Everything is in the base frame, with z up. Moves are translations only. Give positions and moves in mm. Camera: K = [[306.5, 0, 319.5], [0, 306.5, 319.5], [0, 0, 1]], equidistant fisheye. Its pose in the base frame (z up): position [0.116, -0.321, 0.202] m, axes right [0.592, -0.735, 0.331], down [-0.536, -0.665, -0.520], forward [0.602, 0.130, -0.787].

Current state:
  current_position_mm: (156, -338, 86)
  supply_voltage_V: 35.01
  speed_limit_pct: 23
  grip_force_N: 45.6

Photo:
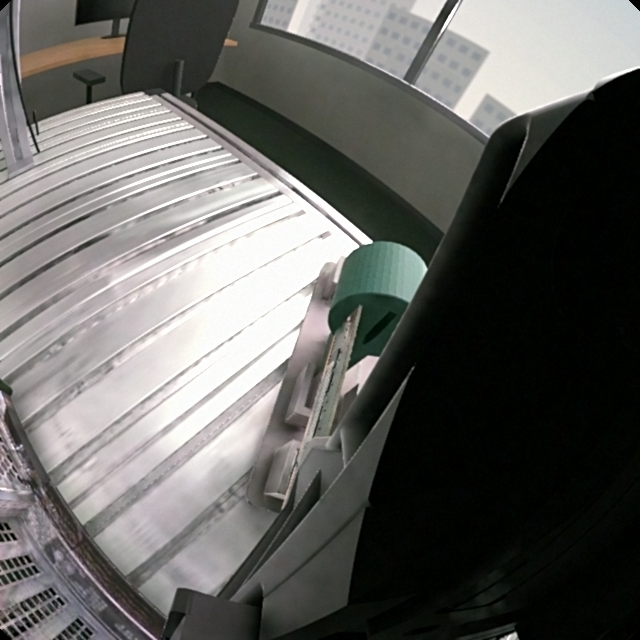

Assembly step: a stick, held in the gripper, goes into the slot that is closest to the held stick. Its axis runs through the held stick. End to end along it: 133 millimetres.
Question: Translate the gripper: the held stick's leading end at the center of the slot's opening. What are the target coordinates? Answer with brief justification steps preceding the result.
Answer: Now at (156, -338, 86)
Move by (9, -15, -1)
x: 156 + 9 = 165
y: -338 - 15 = -353
z: 86 - 1 = 85
Final answer: (165, -353, 85)
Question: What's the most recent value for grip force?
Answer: 45.6 N
